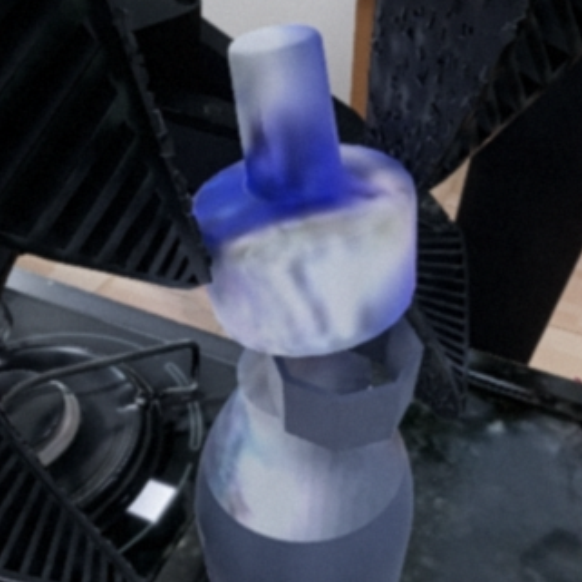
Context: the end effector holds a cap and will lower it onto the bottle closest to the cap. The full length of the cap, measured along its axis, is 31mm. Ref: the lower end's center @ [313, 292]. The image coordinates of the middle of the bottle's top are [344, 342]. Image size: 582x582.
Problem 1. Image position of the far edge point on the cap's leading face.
[318, 239]

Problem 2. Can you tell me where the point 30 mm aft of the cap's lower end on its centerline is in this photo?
[275, 48]

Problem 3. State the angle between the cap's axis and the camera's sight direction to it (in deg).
57°

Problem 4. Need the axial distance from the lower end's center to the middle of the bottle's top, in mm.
6.4 mm

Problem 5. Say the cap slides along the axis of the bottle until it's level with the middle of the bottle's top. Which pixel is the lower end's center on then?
[313, 325]

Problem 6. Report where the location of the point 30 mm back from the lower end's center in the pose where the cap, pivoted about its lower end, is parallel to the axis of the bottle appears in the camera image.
[317, 53]

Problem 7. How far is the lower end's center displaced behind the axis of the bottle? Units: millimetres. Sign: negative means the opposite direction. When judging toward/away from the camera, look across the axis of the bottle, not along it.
+3.5

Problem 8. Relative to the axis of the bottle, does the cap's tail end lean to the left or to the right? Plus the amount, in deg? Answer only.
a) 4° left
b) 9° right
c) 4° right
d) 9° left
d

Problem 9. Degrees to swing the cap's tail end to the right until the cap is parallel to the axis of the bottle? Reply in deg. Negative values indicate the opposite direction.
+9

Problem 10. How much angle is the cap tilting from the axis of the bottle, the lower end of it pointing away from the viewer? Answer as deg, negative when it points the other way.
-4

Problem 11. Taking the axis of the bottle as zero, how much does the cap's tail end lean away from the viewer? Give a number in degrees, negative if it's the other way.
+4

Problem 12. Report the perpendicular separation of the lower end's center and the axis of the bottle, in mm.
6.1 mm
